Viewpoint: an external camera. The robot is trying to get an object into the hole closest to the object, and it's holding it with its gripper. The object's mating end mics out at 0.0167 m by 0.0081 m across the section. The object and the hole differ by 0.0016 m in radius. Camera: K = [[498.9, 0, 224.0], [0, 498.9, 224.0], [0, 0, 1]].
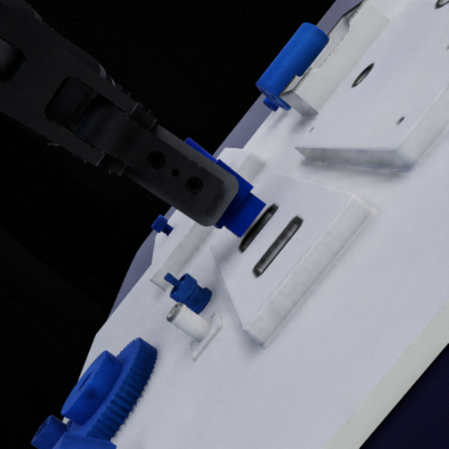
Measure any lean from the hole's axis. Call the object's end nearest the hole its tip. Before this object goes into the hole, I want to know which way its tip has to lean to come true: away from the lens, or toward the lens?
Away from the lens

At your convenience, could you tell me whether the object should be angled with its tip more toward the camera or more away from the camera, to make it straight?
Away
